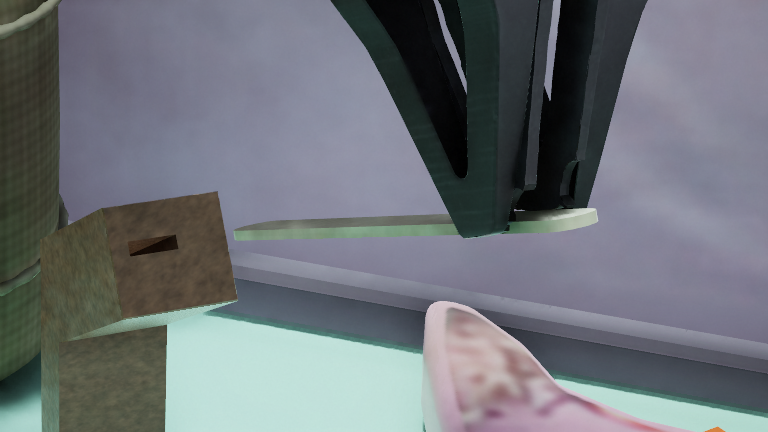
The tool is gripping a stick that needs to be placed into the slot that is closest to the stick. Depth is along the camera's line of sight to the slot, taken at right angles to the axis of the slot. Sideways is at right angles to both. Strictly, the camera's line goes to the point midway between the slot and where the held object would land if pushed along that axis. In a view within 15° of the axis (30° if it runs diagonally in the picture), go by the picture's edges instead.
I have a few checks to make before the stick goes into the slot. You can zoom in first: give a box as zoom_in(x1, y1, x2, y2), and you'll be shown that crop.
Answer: zoom_in(90, 70, 370, 350)
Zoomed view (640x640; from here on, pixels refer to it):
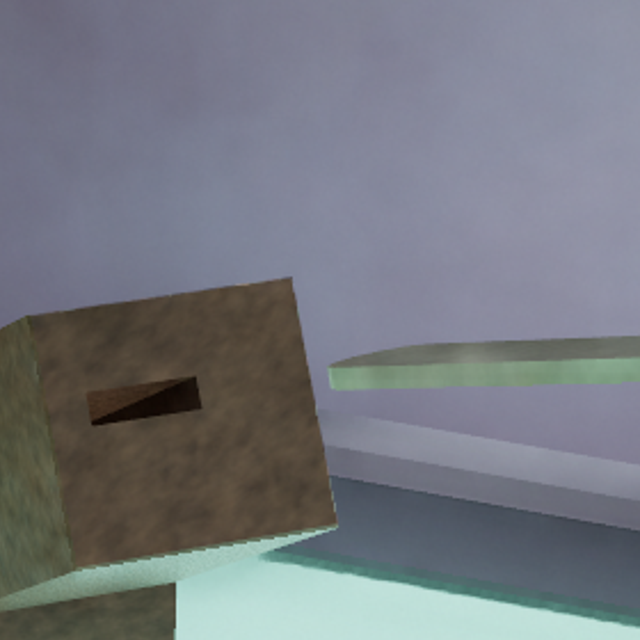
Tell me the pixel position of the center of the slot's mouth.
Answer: (144,400)
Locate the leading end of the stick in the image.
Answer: (355,367)
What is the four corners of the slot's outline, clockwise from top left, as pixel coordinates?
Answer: (85,392), (195,375), (202,409), (91,426)
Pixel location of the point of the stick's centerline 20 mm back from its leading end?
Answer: (470,364)
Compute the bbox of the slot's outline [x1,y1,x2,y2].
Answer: [85, 375, 202, 426]
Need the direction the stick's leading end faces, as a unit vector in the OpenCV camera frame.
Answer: [-0.54, 0.02, 0.84]
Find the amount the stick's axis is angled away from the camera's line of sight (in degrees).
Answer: 29
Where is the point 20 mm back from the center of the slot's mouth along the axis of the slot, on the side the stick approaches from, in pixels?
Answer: (215,369)
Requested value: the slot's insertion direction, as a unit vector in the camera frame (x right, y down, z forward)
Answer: [-0.40, 0.15, 0.90]
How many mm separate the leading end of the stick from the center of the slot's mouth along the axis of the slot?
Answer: 21 mm
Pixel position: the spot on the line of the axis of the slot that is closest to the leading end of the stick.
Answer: (220,367)
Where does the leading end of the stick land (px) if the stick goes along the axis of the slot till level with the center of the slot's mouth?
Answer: (274,400)
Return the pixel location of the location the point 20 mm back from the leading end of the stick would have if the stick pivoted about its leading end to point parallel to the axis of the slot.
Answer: (437,334)
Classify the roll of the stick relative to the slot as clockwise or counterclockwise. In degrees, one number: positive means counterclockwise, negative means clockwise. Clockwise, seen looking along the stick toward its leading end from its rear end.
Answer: 5
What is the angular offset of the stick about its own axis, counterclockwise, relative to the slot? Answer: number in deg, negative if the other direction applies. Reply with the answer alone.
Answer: 5
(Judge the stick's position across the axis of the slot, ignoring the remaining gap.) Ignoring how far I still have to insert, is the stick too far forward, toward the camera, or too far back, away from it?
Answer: It's too far back.
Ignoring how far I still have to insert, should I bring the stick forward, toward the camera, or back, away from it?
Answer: I should bring it forward.
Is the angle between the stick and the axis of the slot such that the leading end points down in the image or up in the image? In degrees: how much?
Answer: 10 degrees up
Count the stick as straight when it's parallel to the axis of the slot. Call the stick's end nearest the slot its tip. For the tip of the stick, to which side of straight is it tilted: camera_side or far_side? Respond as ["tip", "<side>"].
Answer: ["tip", "camera_side"]
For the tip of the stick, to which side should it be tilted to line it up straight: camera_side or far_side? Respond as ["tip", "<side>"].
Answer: ["tip", "far_side"]
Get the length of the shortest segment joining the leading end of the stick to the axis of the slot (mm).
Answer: 13
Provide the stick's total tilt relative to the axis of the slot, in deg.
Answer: 11
